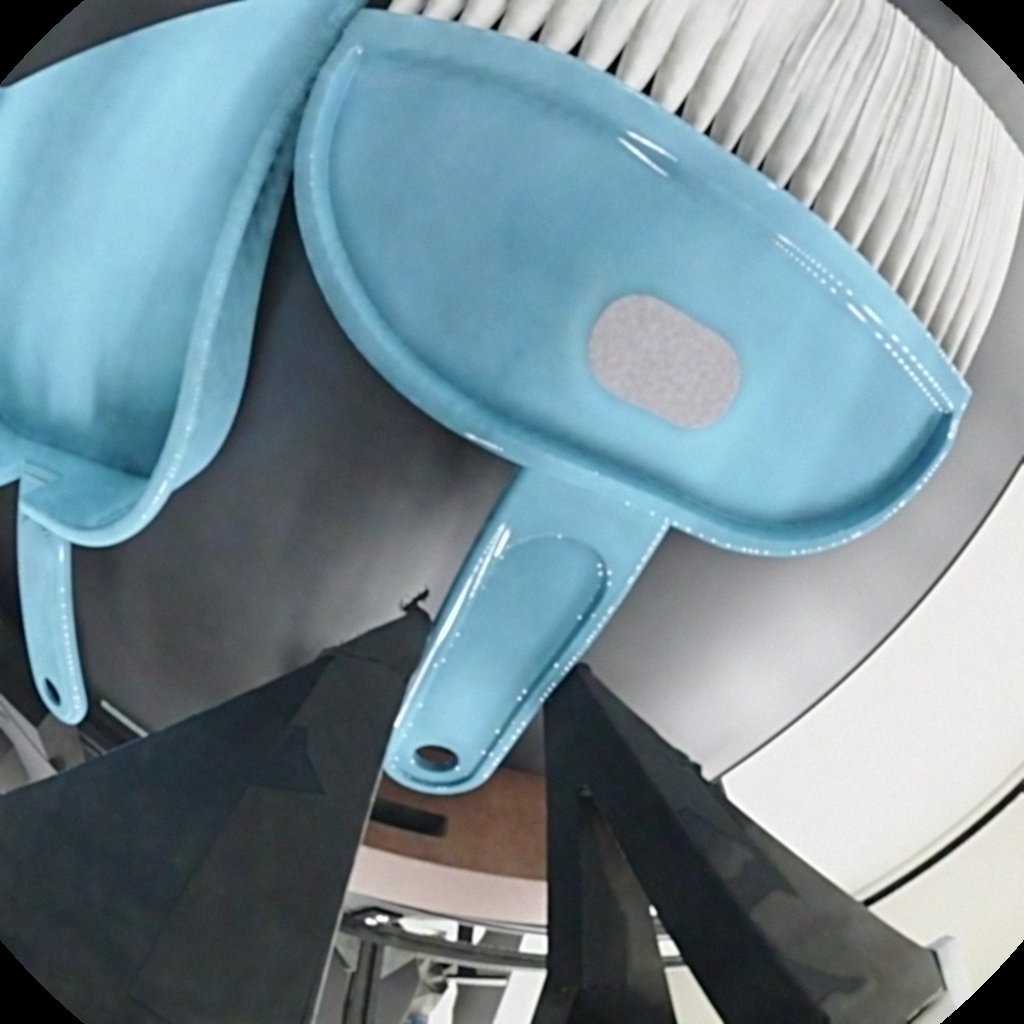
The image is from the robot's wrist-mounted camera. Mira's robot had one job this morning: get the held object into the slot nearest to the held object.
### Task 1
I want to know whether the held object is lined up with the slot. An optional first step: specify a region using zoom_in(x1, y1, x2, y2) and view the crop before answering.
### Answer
zoom_in(140, 390, 680, 930)
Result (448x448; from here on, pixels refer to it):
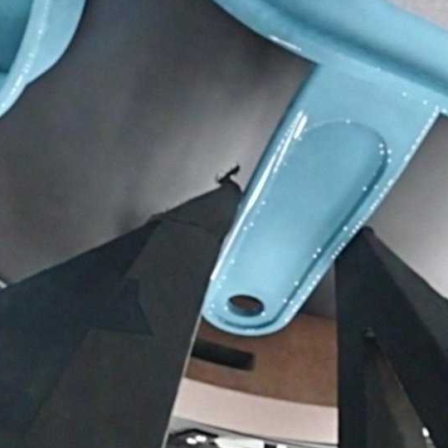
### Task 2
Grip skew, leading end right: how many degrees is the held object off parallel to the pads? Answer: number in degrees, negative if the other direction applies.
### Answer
-1
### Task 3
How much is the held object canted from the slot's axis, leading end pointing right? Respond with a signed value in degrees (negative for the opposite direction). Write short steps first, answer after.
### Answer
Leading end at [230, 323]
50 mm back along its center line: [301, 216]
If it were straight, that would be at [286, 215]
The difference has a component of 14.3 px right
At about 4.56 px/mm, that's 14.3 / 4.56 = 3.1 mm
Its rear end leans asin(3.1 / 50) = 4° that way, so its leading end points left
=> -4
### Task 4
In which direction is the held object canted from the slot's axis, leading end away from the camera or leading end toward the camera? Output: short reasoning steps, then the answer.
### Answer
If it were straight, the held object would be seen about 32° from end-on
It's seen about 35° from end-on
Its rear end leans 35 - 32 = 3° away from the camera, so its leading end points toward the camera
=> Toward
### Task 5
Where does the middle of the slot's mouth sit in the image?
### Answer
[214, 353]
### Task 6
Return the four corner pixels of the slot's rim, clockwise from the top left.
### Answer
[178, 332], [253, 353], [251, 372], [172, 351]
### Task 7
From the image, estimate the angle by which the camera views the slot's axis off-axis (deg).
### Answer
27 degrees
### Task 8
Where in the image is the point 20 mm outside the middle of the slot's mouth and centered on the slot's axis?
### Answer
[226, 329]
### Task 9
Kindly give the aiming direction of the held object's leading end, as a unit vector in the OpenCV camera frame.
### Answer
[-0.44, 0.83, 0.35]
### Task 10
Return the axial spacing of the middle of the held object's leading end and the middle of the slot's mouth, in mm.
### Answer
24.3 mm
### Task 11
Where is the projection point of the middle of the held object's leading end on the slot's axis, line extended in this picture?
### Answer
[230, 323]
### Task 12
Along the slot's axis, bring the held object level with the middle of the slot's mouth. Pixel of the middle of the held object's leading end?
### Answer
[214, 353]
